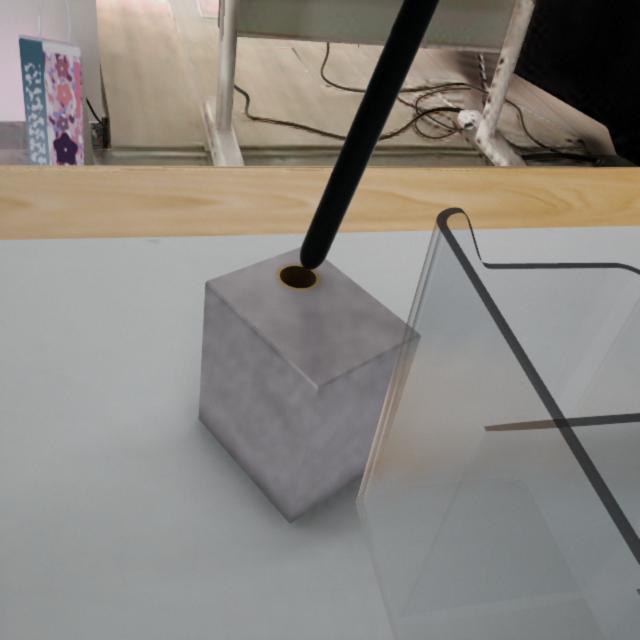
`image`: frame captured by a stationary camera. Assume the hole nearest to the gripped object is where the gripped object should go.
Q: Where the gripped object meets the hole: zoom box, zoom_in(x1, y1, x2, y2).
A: zoom_in(220, 170, 360, 310)
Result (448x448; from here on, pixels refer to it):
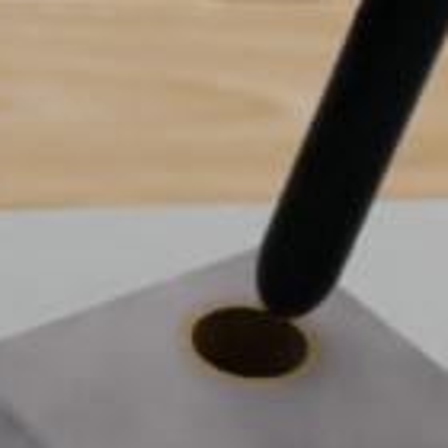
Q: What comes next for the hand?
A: Swing the gripped object's back end 11° to the left, pivoting on its lower end. Move the gripped object 0.0020 m to the left. Then guide it straight in.
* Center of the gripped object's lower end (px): [277, 313]
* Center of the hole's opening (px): [250, 342]
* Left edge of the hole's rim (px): [191, 332]
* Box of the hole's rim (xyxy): [191, 307, 308, 378]
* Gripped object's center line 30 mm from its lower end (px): [401, 24]
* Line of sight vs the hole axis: 53°
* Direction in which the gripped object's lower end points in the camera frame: [-0.34, 0.73, 0.59]
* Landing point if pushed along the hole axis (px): [273, 342]
